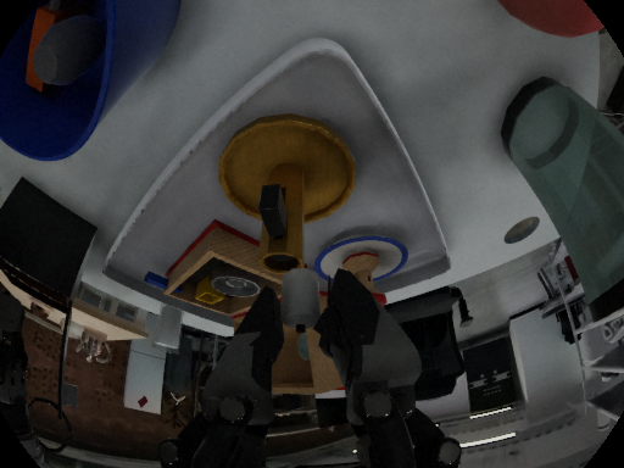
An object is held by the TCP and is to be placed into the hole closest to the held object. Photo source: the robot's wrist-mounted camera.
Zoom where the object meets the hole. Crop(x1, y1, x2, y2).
crop(250, 190, 420, 360)
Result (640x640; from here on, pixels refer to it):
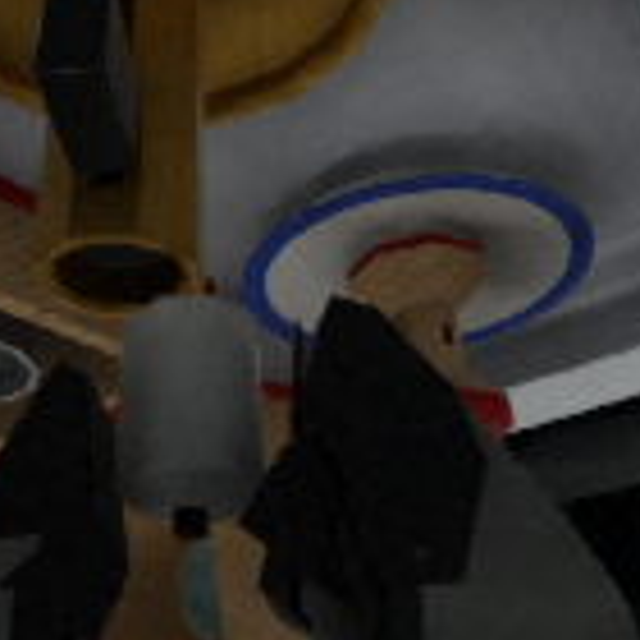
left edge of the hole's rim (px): [49, 278]
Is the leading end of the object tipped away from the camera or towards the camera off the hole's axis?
away
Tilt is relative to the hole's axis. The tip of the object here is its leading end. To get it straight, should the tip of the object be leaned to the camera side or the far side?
Lean it 5° to the camera side.
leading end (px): [192, 325]
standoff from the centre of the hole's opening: 12 mm
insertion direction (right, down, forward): [-0.02, -0.81, 0.59]
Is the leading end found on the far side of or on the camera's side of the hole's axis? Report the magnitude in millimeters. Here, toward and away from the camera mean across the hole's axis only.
camera's side, 11 mm
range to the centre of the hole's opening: 13.0 cm
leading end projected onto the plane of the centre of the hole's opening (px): [192, 240]
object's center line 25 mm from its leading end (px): [190, 519]
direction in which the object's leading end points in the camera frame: [-0.02, -0.76, 0.65]
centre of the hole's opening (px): [118, 281]
